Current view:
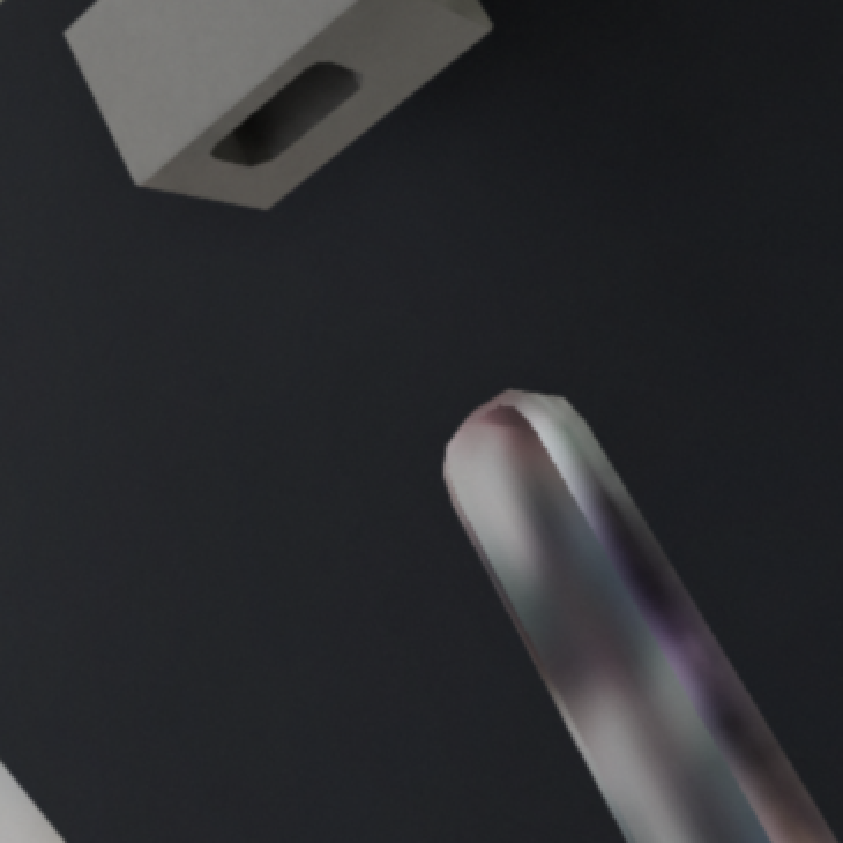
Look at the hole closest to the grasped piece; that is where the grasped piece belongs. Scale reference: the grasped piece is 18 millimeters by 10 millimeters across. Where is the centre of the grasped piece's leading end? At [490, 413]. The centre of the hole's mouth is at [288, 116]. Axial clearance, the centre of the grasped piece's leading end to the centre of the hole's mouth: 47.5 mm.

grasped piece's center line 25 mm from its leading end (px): [587, 587]
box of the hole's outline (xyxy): [211, 61, 362, 166]
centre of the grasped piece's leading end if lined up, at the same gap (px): [452, 428]
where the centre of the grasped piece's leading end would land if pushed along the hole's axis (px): [326, 106]
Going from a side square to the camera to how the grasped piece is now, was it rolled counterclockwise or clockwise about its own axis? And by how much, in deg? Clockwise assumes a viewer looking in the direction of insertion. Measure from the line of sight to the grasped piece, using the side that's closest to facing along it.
31 deg counterclockwise
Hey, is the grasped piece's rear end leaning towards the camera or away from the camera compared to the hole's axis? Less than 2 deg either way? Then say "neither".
towards
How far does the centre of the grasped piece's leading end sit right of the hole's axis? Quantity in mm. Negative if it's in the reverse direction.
5
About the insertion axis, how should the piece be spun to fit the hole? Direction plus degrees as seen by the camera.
CW 8°
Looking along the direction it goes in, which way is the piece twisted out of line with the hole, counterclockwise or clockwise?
It's twisted 8° counterclockwise out of line.
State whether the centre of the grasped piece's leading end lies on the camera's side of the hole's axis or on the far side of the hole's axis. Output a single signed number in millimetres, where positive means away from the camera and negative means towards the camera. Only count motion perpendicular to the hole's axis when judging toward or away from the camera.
2
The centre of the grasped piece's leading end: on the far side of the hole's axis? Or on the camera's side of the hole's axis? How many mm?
2 mm to the far side
